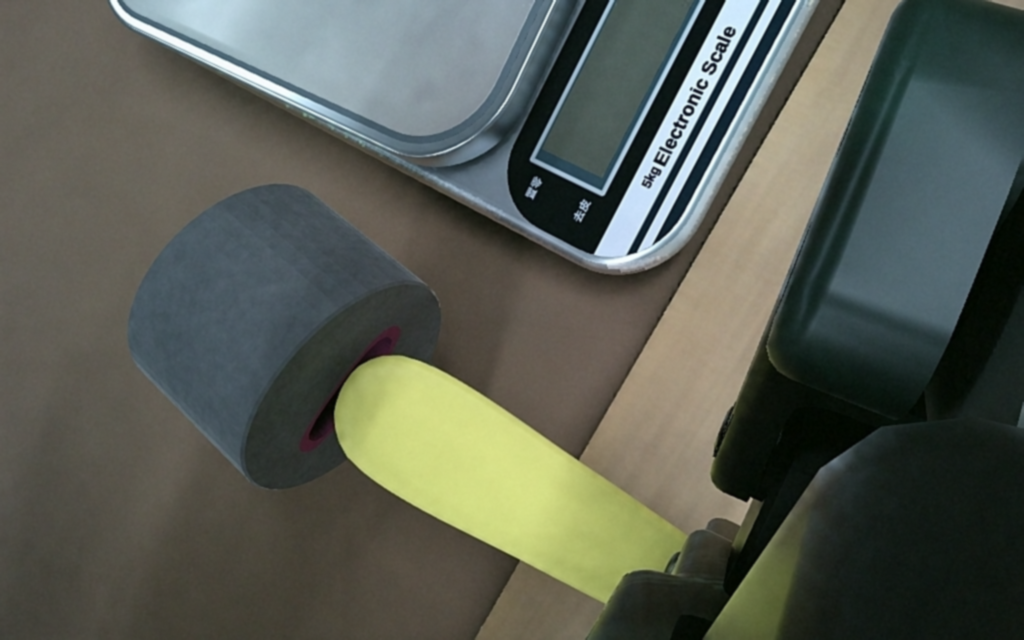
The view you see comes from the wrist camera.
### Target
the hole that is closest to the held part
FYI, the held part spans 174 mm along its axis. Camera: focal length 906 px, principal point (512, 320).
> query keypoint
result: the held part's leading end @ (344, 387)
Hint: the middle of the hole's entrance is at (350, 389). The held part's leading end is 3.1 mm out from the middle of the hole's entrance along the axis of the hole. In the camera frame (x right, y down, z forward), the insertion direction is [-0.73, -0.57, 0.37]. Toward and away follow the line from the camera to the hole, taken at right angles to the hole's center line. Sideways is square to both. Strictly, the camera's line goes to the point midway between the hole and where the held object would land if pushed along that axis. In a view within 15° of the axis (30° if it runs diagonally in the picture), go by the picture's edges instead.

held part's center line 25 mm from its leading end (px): (447, 450)
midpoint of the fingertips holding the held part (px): (752, 623)
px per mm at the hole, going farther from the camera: 2.2
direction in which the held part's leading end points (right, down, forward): [-0.81, -0.42, 0.41]
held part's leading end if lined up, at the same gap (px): (360, 398)
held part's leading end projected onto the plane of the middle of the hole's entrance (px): (333, 377)
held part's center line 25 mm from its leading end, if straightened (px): (437, 471)

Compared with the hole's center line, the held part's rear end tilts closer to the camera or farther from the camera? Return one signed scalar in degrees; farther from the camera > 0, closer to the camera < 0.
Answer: -5.0

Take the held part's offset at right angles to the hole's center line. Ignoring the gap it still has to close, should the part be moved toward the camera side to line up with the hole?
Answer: No

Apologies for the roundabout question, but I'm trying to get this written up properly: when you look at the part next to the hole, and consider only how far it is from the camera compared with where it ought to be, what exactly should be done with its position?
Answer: Move it farther from the camera

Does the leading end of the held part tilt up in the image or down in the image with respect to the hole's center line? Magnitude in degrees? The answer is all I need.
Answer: 9.1 degrees down

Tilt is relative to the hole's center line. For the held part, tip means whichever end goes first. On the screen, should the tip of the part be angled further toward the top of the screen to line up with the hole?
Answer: Yes
